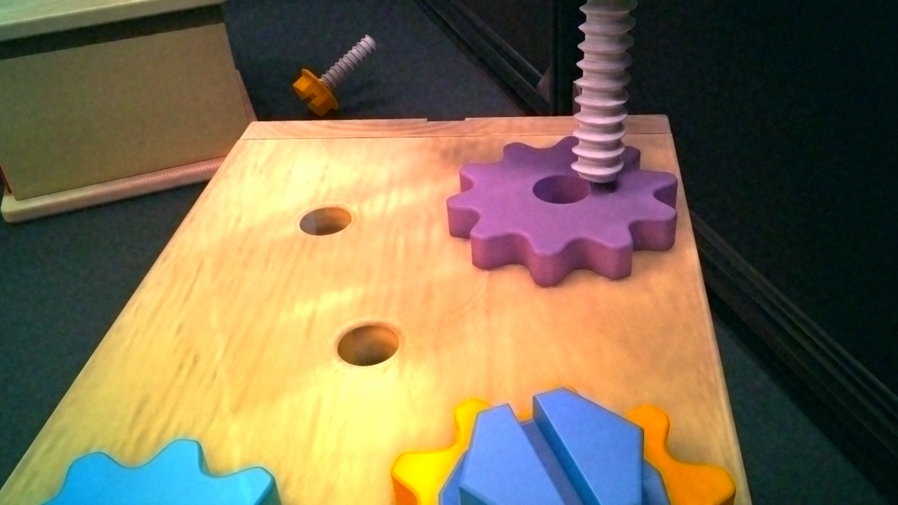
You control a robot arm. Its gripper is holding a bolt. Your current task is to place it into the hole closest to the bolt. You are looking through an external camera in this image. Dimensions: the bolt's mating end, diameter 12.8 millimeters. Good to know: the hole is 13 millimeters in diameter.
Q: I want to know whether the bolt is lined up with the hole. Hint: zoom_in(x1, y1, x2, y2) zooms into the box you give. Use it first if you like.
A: zoom_in(420, 0, 730, 310)
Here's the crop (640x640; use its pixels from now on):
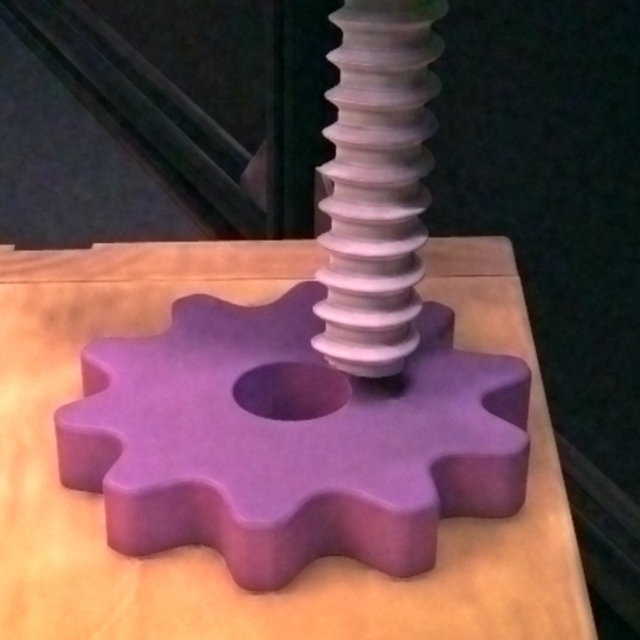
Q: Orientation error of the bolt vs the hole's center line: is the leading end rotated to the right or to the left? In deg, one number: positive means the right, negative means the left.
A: -2.4
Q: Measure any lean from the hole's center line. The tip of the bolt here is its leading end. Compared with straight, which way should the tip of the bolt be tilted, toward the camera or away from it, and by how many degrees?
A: Away from the camera, 6.2°
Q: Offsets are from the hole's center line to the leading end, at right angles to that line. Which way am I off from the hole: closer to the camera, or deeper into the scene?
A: Deeper into the scene.
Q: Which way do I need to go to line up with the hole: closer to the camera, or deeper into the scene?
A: Closer to the camera.
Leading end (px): [359, 359]
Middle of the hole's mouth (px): [292, 389]
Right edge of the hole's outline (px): [351, 389]
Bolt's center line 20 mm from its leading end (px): [371, 187]
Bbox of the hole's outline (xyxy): [233, 360, 351, 420]
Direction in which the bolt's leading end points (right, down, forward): [0.02, 0.88, 0.48]
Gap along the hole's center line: 2.9 mm
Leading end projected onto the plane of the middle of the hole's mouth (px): [358, 382]
